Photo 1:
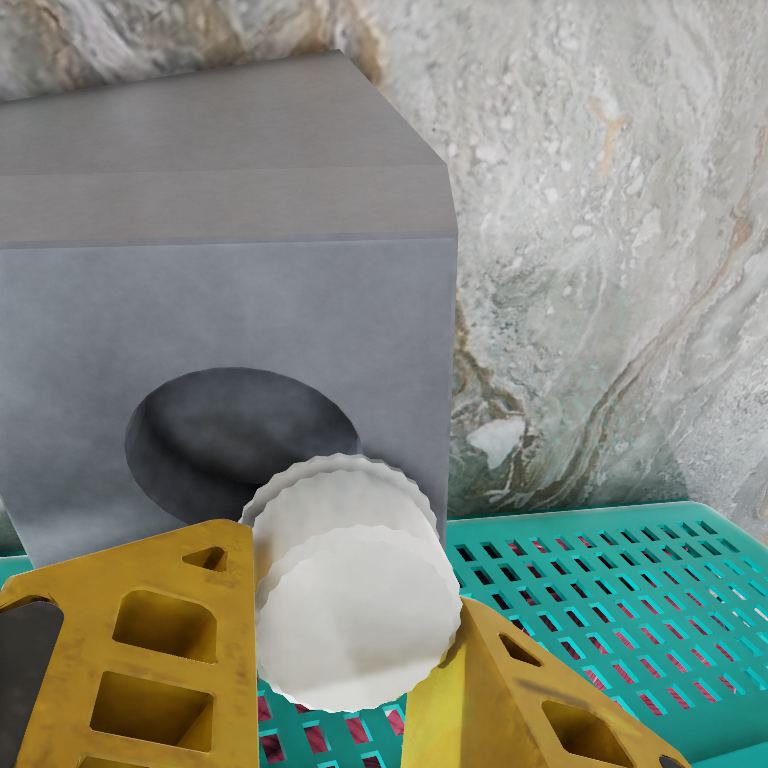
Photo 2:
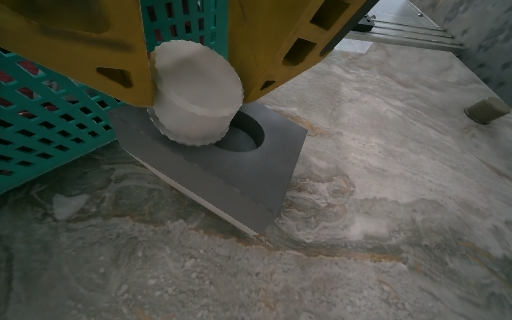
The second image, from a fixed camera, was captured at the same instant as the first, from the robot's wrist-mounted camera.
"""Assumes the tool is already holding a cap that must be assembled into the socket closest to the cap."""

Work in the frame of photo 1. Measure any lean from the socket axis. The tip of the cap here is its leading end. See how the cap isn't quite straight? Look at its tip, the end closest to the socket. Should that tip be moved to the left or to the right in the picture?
Right

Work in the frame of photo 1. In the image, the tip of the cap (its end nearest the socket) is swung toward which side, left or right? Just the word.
left

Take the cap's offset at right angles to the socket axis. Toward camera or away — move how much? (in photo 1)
10.9 mm toward the camera.

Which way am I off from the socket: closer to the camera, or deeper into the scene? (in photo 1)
Deeper into the scene.

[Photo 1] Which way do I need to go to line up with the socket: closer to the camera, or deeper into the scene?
Closer to the camera.

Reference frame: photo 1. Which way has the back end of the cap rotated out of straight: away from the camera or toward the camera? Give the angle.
Toward the camera, 21°

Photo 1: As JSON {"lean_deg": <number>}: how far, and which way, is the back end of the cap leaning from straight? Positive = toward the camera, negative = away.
{"lean_deg": 21}

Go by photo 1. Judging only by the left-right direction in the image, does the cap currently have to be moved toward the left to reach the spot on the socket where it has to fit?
Yes

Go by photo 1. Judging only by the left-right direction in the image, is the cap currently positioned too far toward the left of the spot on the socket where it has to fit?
No
